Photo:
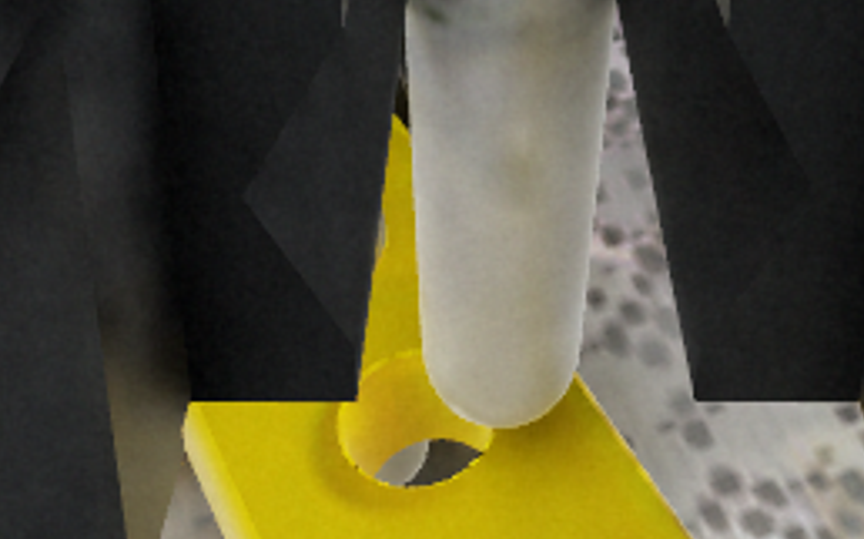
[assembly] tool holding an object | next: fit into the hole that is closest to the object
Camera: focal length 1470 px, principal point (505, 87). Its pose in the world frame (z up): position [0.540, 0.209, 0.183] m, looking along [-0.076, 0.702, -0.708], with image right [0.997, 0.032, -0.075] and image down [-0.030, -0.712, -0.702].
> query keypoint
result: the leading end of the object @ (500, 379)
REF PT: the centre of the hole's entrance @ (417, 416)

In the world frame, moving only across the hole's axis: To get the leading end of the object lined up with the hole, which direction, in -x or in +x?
-x
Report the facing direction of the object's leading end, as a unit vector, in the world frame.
[-0.09, -0.01, -1.00]
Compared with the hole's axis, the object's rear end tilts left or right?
Right
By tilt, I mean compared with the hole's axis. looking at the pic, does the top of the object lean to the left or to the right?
right
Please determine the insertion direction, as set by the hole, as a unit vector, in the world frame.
[0.00, 0.00, -1.00]
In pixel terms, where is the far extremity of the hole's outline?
(407, 353)
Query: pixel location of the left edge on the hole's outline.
(341, 431)
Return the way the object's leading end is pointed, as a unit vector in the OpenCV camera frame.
[-0.02, 0.71, 0.71]
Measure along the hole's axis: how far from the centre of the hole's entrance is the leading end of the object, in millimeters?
4 mm
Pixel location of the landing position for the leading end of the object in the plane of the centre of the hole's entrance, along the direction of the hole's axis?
(503, 402)
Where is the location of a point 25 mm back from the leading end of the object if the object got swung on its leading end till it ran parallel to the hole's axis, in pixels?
(478, 226)
